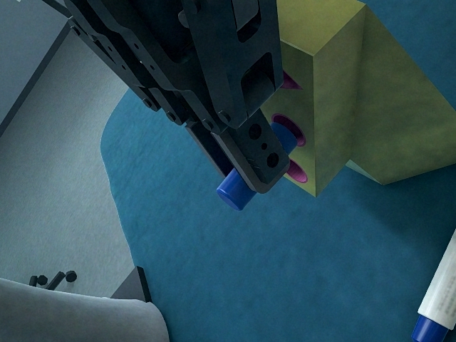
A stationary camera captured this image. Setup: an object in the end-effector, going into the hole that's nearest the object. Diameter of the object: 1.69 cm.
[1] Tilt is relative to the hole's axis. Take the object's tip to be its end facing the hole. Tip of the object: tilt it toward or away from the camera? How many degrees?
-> Away, 2.8°

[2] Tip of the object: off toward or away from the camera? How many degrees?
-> Toward, 2.8°

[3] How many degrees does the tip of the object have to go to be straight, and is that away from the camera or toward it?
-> 2.8°, away from the camera

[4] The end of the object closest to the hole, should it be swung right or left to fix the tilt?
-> It should be swung right.

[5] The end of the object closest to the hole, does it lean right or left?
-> It leans left.
